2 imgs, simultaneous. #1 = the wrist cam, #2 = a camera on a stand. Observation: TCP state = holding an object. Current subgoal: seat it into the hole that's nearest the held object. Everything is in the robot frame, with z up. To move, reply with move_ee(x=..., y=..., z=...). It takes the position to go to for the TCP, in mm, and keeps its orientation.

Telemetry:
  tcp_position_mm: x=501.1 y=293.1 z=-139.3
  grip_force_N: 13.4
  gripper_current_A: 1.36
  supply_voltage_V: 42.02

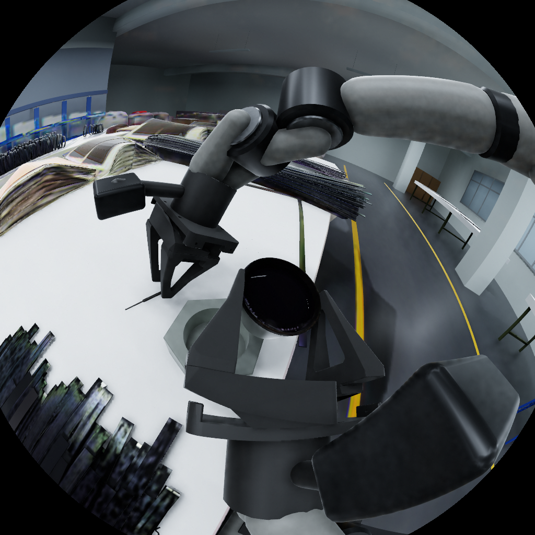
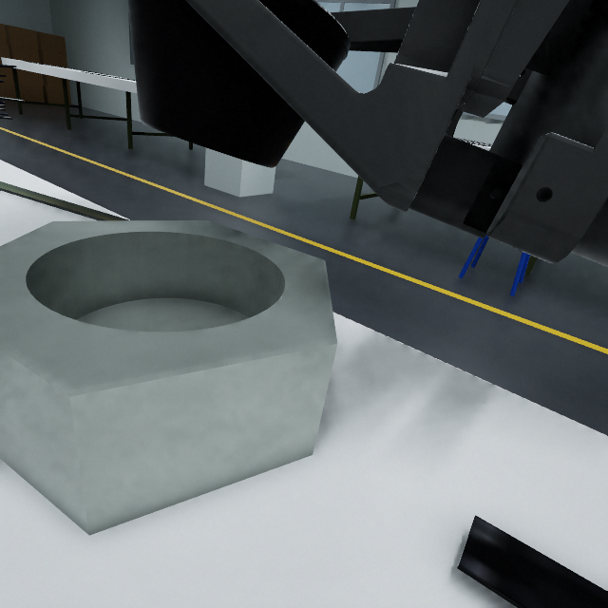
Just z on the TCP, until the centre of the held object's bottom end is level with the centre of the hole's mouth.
move_ee(x=501.1, y=293.1, z=-166.5)

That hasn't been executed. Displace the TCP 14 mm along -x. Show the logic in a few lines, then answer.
Now at x=501.1 y=293.1 z=-139.3
Move by x=-14.0 y=0.0 z=0.0
x: 501.1 - 14.0 = 487.1
y: 293.1 + 0.0 = 293.1
z: -139.3 + 0.0 = -139.3
=> move_ee(x=487.1, y=293.1, z=-139.3)

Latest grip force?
13.4 N
